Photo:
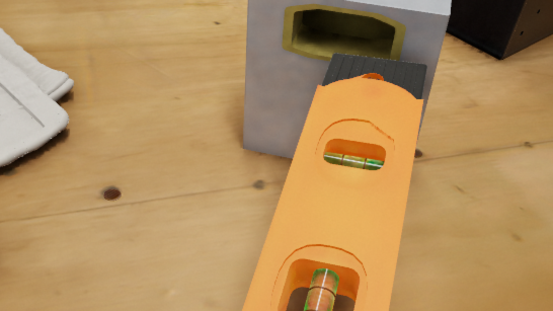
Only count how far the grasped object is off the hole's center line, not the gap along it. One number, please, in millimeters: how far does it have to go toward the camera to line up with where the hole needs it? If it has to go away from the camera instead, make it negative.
+5.1 mm
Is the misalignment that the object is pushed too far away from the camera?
Yes
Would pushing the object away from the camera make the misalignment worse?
Yes
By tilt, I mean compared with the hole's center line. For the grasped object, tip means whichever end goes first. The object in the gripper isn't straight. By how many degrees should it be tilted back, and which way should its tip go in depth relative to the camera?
9°, tip away from the camera
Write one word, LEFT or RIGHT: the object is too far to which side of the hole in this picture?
RIGHT
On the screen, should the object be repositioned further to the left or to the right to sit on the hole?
It should be repositioned further to the left.
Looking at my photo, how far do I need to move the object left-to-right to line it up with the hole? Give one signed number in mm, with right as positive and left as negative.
-18.6 mm
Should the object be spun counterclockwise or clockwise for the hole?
Clockwise
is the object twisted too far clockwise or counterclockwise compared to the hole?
counterclockwise
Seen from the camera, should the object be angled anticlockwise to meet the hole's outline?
No
